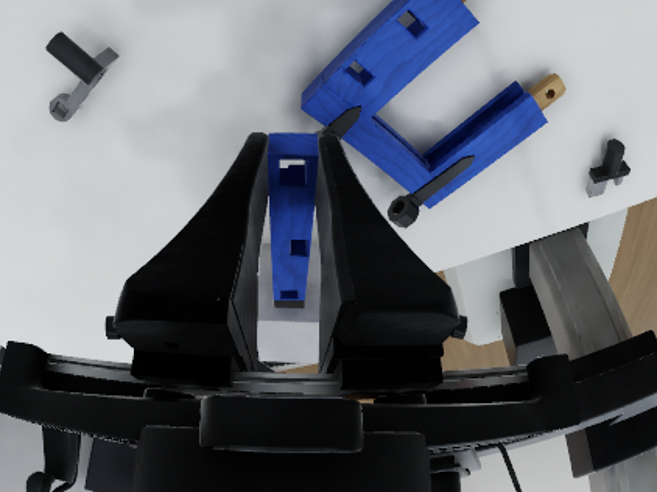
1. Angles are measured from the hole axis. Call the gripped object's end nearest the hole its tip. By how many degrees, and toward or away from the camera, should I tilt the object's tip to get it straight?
6 degrees, toward the camera.
